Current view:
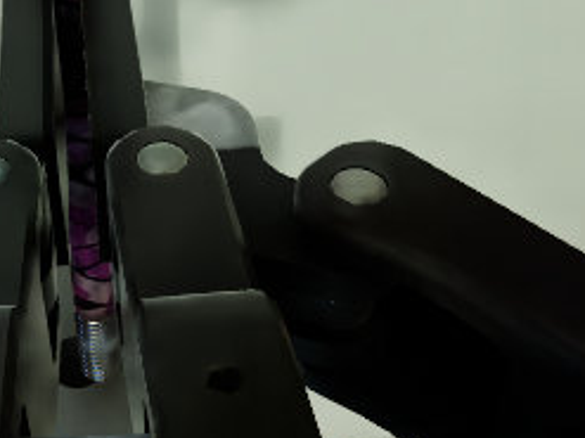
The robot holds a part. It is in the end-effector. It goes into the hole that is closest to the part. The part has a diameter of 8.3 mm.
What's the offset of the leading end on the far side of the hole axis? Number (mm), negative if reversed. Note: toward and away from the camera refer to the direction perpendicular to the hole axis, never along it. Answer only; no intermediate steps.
-2.0
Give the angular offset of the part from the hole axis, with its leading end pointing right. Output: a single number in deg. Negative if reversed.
0
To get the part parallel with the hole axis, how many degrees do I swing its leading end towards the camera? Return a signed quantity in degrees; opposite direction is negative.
-5
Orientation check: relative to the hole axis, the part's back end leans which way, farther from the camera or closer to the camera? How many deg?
farther, 5°
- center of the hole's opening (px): (76, 361)
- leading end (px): (101, 367)
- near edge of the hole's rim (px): (79, 388)
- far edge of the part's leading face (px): (99, 350)
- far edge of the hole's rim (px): (74, 336)
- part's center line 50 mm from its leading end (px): (84, 180)
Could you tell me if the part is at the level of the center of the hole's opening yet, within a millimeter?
yes
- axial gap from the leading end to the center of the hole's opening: 0.4 mm
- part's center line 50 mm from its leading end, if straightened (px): (84, 199)
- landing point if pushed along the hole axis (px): (101, 368)
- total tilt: 5°
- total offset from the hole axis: 5.1 mm
